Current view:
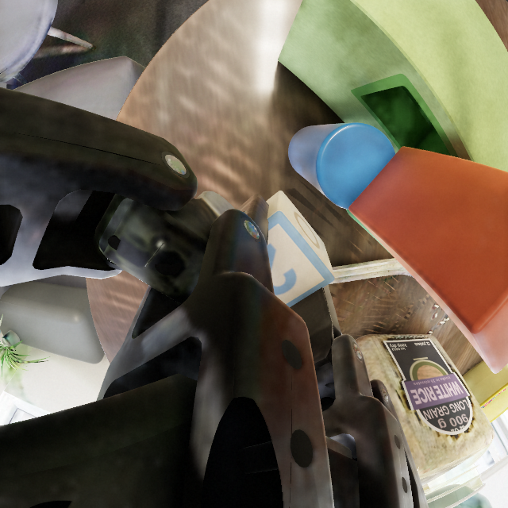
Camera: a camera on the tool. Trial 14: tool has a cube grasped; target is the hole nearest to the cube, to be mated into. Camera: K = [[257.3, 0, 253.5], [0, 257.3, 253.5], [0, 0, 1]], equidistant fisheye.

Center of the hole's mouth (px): [407, 127]
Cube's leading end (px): [307, 229]
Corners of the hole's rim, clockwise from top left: [359, 96], [404, 85], [458, 169], [407, 155]
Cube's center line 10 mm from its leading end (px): [285, 245]
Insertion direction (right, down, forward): [0.66, -0.68, -0.32]
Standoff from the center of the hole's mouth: 51.7 mm
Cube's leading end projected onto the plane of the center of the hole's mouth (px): [402, 131]
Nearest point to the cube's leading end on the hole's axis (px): [305, 231]
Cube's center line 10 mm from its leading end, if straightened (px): [287, 248]

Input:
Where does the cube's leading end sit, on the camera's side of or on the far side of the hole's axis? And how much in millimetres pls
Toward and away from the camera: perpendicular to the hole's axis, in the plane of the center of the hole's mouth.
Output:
5.7 mm to the far side

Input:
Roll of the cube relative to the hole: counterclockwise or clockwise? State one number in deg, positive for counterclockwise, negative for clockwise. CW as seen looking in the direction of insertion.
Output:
6

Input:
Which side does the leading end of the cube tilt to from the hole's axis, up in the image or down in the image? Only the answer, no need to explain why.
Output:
Down
